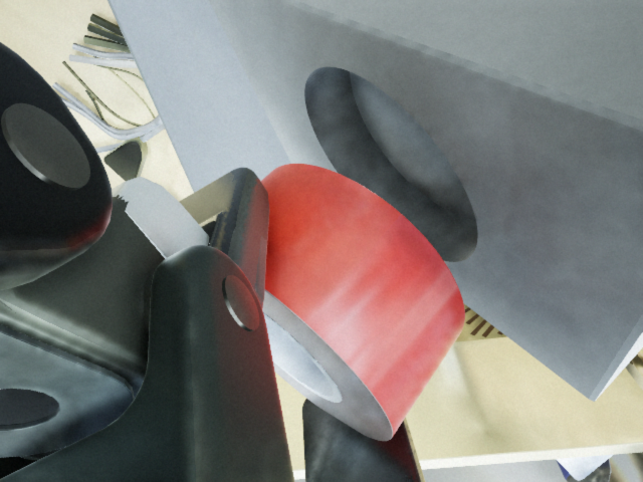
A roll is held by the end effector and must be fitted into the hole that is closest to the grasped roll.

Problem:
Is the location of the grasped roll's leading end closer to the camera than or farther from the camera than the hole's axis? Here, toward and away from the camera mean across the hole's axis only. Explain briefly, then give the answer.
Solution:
Leading end at (354, 261), hole at (382, 173)
Gap along the axis ≈ 18.7 mm
Pushed straight in, it lands at (415, 206)
Its miss has a component of 2.8 px closer to the camera
Scale that way ≈ 1.71 px/mm
Offset = 2.8 / 1.71 = 1.6 mm
=> Closer
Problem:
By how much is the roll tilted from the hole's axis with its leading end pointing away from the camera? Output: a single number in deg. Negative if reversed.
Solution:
14
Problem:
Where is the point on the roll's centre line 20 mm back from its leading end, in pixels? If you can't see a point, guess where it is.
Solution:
(293, 331)
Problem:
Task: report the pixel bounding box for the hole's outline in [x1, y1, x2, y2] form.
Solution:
[304, 66, 477, 262]
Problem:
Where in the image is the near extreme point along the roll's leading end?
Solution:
(409, 218)
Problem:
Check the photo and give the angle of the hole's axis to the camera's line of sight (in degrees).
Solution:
68°
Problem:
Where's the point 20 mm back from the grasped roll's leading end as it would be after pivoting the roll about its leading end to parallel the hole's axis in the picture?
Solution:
(283, 324)
